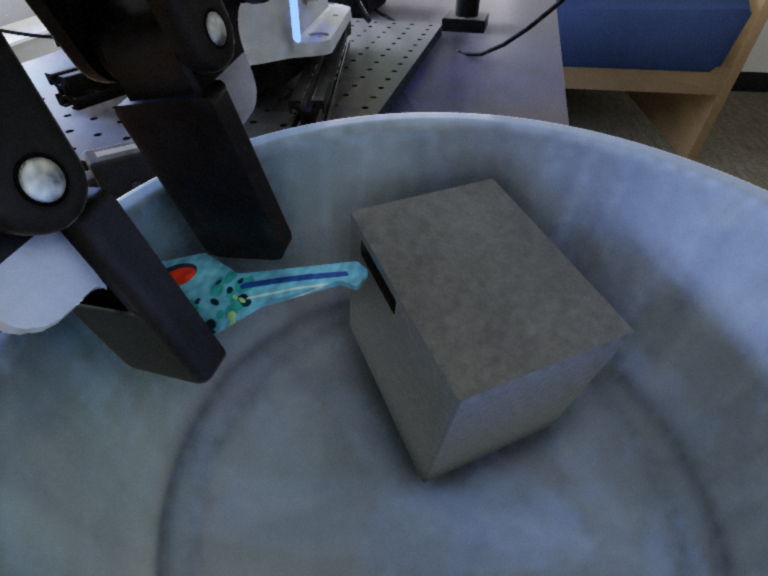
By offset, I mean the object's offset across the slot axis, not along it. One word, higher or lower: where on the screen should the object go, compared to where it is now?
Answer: lower

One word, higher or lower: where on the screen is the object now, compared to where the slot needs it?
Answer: higher

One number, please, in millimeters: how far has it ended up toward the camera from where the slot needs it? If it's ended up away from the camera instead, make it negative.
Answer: -2 mm

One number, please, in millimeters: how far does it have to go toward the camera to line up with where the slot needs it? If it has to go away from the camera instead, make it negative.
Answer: +2 mm

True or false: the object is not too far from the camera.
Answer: False

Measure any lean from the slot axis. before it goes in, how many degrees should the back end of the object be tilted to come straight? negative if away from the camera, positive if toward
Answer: +3°

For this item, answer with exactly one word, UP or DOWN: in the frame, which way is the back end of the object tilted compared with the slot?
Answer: UP
